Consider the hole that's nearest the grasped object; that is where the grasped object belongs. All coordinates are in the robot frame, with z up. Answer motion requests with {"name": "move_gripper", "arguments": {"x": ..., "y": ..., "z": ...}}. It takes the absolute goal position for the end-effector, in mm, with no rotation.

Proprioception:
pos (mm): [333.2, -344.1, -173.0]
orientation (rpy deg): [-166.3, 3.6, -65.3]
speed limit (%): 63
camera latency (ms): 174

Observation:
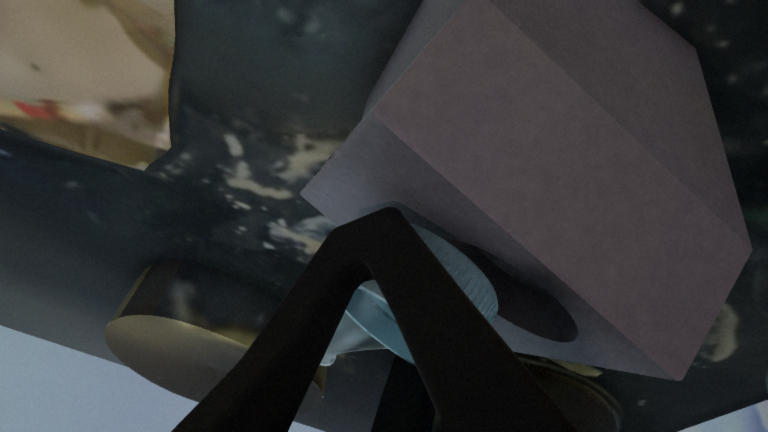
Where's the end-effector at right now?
[333.2, -344.1, -173.0]

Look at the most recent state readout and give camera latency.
174 ms

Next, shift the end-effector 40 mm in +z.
{"name": "move_gripper", "arguments": {"x": 333.2, "y": -344.1, "z": -133.0}}
